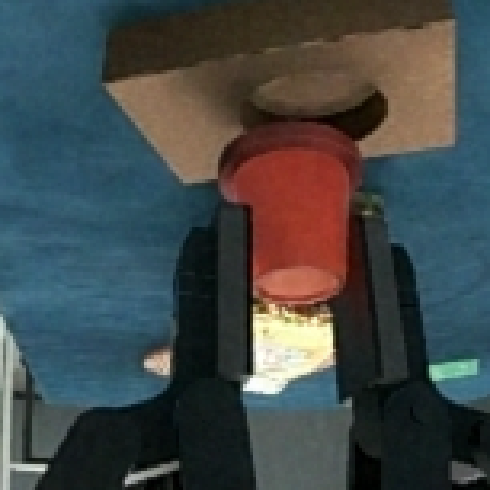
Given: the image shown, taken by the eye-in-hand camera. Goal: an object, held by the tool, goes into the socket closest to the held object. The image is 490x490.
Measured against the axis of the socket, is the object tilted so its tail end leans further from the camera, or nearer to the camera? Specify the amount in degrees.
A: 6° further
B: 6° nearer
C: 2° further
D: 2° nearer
B
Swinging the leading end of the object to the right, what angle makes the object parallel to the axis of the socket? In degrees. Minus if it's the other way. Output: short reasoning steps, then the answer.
Leading end at (289, 163)
30 mm back along its center line: (297, 283)
If it were straight, that would be at (296, 288)
The difference has a component of 1.4 px to the right
At about 4.76 px/mm, that's 1.4 / 4.76 = 0.3 mm
Its tail end leans asin(0.3 / 30) = 1° that way, so its leading end points to the left
So: 1
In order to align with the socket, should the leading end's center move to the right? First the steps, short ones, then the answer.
Leading end at (289, 163), socket at (314, 115)
Gap along the axis ≈ 12.8 mm
Pushed straight in, it lands at (286, 116)
Its miss has a component of 27.2 px to the left
Scale that way ≈ 4.17 px/mm
Offset = 27.2 / 4.17 = 6.5 mm
So: yes
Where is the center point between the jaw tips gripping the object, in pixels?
(293, 255)
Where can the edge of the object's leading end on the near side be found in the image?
(285, 119)
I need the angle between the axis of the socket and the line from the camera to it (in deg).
58°
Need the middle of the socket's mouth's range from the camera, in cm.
15.8 cm
